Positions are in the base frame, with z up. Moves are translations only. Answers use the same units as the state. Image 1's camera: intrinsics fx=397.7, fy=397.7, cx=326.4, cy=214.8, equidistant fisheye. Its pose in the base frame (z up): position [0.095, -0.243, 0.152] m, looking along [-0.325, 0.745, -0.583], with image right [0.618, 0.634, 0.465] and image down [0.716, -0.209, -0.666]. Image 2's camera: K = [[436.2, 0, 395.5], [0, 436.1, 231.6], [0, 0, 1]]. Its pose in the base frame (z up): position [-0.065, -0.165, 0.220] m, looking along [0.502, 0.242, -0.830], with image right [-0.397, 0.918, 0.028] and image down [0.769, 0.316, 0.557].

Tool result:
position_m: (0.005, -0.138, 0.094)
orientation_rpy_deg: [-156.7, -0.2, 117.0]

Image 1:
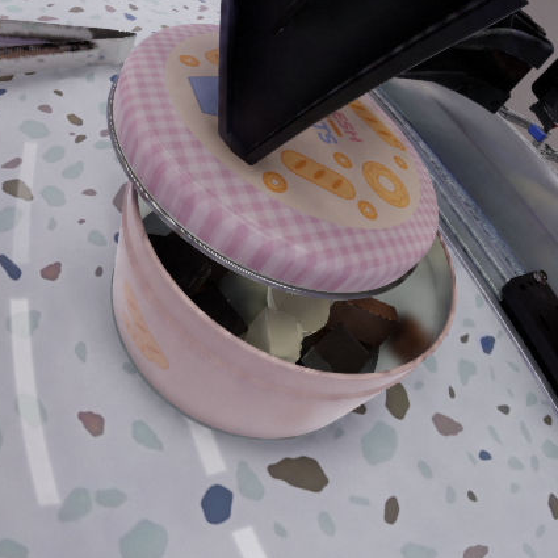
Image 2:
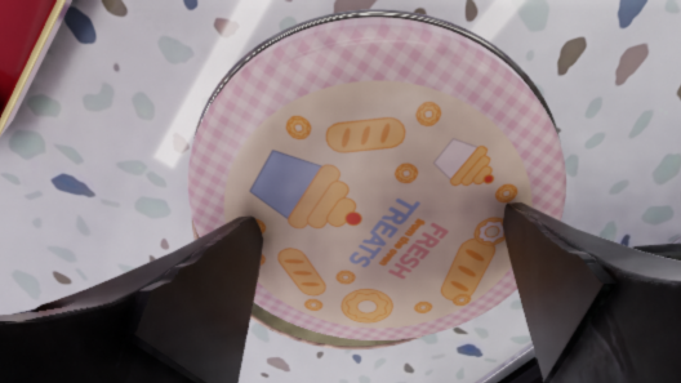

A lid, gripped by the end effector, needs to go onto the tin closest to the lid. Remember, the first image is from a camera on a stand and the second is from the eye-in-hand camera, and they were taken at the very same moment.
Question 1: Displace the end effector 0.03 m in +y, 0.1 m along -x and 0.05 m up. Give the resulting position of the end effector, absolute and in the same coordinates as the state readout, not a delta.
(-0.095, -0.108, 0.144)

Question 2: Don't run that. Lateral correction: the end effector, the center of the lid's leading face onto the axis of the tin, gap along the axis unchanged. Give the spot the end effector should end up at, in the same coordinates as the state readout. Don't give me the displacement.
(0.033, -0.140, 0.094)

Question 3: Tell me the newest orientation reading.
[-156.7, -0.2, 117.0]
